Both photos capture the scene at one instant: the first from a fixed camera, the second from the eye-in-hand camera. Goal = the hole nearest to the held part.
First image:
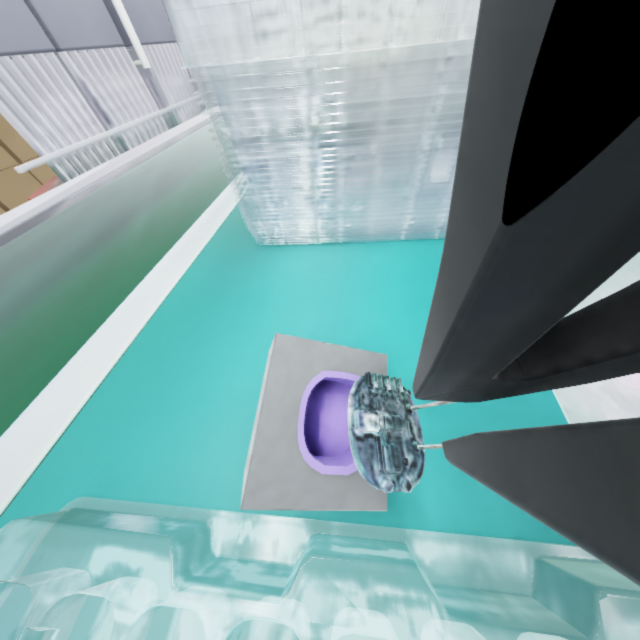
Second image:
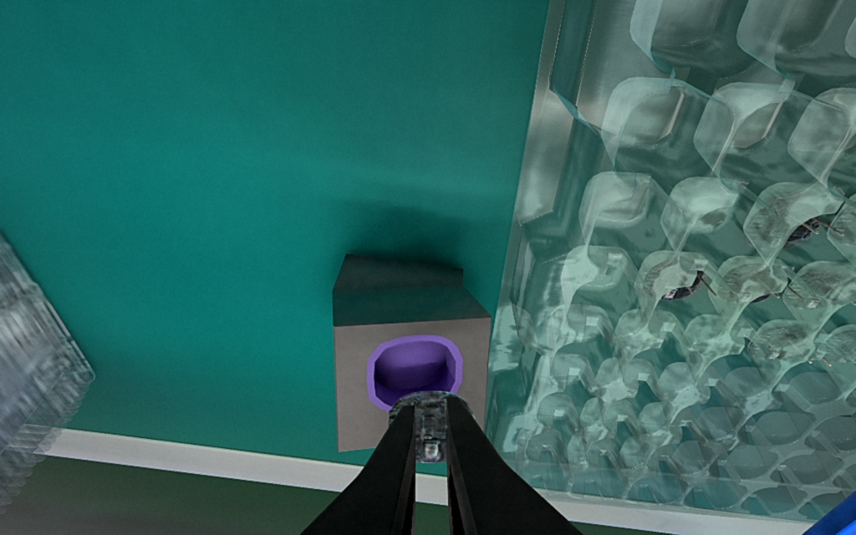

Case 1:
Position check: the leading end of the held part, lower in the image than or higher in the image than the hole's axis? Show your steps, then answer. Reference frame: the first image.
Leading end at [385, 425], hole at [338, 418]
Gap along the axis ≈ 29.3 mm
Pushed straight in, it lands at [339, 415]
Its miss has a component of 2.6 px toward the top of the picture
Scale that way ≈ 3.06 px/mm
Offset = 2.6 / 3.06 = 0.8 mm
Answer: Higher
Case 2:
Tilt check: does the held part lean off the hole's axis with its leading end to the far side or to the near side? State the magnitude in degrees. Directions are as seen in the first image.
7° to the near side
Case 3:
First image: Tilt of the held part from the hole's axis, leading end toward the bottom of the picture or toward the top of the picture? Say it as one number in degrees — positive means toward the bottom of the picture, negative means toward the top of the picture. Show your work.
Leading end at [385, 425]
20 mm back along its center line: [466, 412]
If it were straight, that would be at [459, 441]
The difference has a component of 30.7 px toward the top of the picture
At about 6.95 px/mm, that's 30.7 / 6.95 = 4.4 mm
Its tail end leans asin(4.4 / 20) = 13° that way, so its leading end points toward the bottom of the picture
Answer: 13
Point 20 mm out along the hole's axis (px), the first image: [365, 424]
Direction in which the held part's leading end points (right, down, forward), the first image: [-0.43, 0.48, 0.76]
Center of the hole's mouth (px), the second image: [414, 375]
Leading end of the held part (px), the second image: [430, 426]
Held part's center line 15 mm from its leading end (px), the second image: [431, 455]
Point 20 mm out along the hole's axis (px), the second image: [427, 408]
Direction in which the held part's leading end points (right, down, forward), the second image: [0.00, -0.13, 0.99]
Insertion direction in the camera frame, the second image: [-0.21, -0.26, 0.94]
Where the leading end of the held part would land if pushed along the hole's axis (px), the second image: [412, 375]
